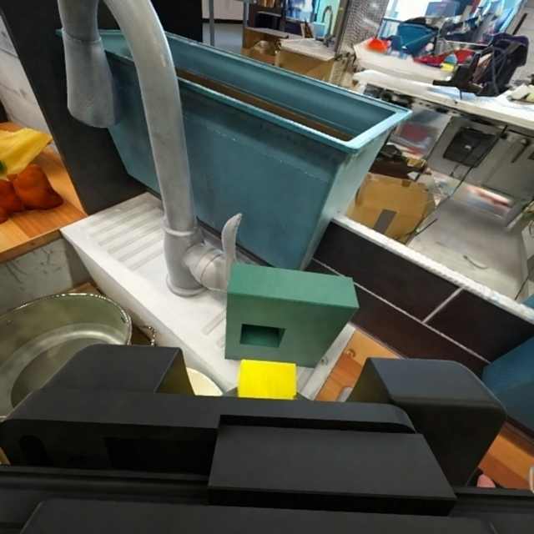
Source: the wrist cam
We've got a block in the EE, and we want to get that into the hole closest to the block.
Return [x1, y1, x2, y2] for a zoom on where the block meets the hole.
[210, 240, 390, 420]
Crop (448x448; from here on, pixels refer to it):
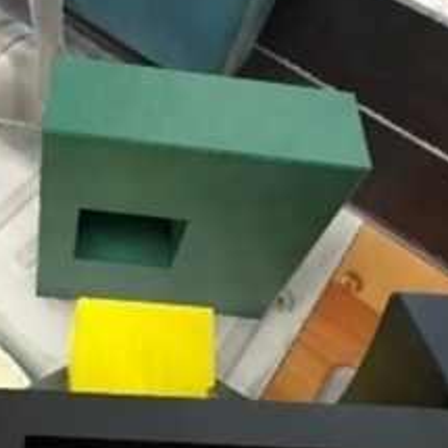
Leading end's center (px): (136, 318)
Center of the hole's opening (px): (127, 240)
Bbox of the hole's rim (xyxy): [72, 207, 189, 269]
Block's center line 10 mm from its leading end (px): (134, 365)
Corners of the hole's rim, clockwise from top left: (79, 207), (189, 220), (170, 269), (72, 258)
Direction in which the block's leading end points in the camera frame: [0.04, -0.82, 0.57]
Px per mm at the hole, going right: 3.5
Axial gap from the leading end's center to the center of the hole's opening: 29.7 mm
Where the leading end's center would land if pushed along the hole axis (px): (142, 205)

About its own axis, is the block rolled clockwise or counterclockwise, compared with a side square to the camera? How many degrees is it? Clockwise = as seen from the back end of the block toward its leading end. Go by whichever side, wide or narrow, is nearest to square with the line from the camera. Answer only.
Clockwise, 8°

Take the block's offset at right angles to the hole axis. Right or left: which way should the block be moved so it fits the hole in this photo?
left

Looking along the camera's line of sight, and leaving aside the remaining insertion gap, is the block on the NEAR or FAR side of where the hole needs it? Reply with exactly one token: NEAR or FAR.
NEAR

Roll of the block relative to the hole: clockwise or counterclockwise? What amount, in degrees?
Clockwise, 1°

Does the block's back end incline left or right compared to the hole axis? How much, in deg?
Right, 1°

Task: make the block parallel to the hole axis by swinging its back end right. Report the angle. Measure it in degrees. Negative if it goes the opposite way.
-1

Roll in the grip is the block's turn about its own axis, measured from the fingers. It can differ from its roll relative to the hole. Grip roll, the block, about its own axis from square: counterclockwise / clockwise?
Clockwise

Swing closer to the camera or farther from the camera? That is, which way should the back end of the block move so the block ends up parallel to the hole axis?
Closer

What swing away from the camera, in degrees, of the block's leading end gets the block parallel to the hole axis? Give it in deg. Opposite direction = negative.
9
